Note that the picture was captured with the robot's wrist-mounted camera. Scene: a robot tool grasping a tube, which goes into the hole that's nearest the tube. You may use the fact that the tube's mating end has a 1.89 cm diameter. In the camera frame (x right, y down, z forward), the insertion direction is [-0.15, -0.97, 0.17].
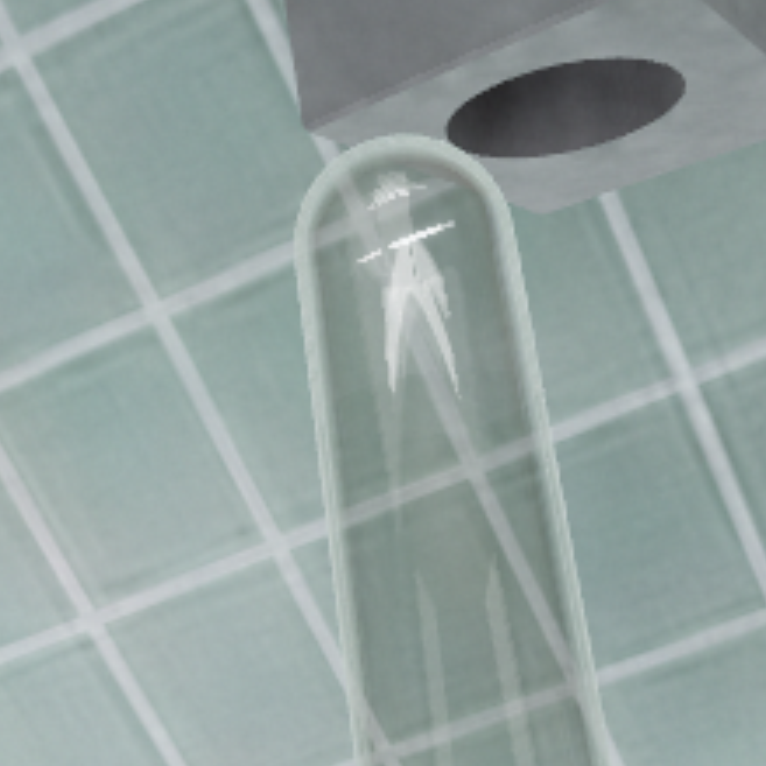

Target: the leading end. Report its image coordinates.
x=389, y=149
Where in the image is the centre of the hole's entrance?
x=564, y=112
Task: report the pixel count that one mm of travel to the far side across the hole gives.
4.2
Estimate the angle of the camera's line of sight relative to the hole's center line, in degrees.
69°
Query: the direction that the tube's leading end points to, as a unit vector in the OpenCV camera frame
[-0.14, -0.94, 0.31]
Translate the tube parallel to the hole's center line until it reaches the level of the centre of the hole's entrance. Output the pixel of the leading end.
x=388, y=143
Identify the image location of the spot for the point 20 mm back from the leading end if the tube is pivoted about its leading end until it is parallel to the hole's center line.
x=423, y=369
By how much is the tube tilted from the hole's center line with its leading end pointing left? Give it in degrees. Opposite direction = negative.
0
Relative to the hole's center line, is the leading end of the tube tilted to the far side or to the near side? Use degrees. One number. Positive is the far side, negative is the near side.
8
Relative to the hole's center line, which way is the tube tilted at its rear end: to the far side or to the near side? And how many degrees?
near side, 8°
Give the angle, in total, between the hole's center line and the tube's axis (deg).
8°
